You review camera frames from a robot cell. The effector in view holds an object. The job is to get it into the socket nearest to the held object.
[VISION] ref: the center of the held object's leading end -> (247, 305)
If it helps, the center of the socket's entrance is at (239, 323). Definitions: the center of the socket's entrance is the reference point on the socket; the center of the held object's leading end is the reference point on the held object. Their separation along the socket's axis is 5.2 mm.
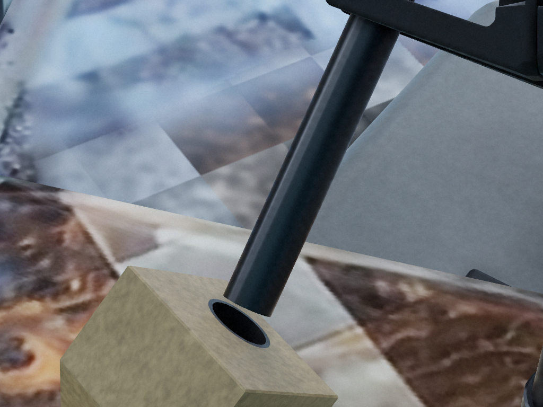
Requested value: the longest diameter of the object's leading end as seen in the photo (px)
53
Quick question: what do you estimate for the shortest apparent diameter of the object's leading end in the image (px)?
6
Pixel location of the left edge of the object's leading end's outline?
(223, 294)
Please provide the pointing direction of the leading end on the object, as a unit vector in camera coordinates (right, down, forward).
[-0.41, 0.91, 0.07]
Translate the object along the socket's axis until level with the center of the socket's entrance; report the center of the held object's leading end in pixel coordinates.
(238, 317)
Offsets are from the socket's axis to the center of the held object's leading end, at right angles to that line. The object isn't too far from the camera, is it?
Yes, it is.
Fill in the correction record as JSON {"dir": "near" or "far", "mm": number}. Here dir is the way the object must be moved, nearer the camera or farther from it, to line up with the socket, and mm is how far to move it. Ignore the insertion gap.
{"dir": "near", "mm": 4.2}
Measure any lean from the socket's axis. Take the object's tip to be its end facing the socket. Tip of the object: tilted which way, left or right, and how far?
12° to the right
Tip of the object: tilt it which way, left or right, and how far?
12° to the left
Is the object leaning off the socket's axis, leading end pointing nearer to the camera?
Yes
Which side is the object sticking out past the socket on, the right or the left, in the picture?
left
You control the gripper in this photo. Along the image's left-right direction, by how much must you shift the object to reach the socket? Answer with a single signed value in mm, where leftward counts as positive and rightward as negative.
-1.4 mm
